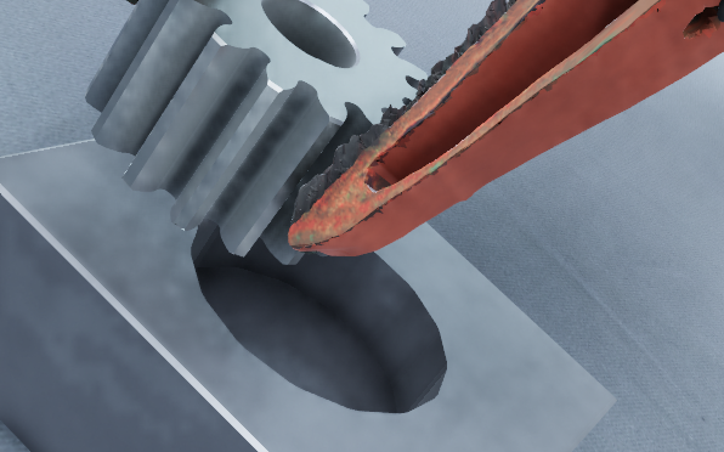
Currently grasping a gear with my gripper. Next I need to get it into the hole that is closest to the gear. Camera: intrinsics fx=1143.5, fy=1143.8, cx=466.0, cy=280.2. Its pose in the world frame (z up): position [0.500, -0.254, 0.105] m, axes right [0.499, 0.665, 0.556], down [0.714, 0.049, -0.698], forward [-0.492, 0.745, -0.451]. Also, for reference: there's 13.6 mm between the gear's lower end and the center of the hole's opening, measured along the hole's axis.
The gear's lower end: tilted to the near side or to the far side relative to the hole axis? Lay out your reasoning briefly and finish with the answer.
Lower end at [222, 159]
20 mm back along its center line: [292, 56]
If it were straight, that would be at [288, 51]
The difference has a component of 1.7 px to the near side
At about 2.83 px/mm, that's 1.7 / 2.83 = 0.6 mm
Its rear end leans asin(0.6 / 20) = 2° that way, so its lower end points to the far side
Answer: far side
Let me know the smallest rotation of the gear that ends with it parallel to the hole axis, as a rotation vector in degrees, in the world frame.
[0, -3, 0]
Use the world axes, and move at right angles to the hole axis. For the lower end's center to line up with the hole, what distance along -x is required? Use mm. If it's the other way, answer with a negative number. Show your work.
Move right ≈ 25.0 mm, along [0.72, 0.69, 0.00]
Move to the far side ≈ 4.2 mm, along [-0.69, 0.72, 0.00]
x: 25.0 × 0.72 + 4.2 × -0.69 = 15.1 mm
Answer: -15.1
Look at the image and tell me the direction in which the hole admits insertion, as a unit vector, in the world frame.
[0.00, 0.00, -1.00]
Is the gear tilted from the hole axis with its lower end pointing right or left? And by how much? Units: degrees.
left, 2°
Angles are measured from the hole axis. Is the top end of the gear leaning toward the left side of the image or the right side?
Right side
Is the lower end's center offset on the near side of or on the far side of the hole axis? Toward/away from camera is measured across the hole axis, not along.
near side
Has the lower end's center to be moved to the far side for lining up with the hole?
yes
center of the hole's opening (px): [325, 302]
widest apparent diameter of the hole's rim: 291 px
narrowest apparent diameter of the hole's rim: 154 px
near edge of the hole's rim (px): [285, 379]
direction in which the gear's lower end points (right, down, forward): [-0.59, 0.66, 0.47]
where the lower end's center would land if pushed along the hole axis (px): [181, 225]
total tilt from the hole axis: 3°
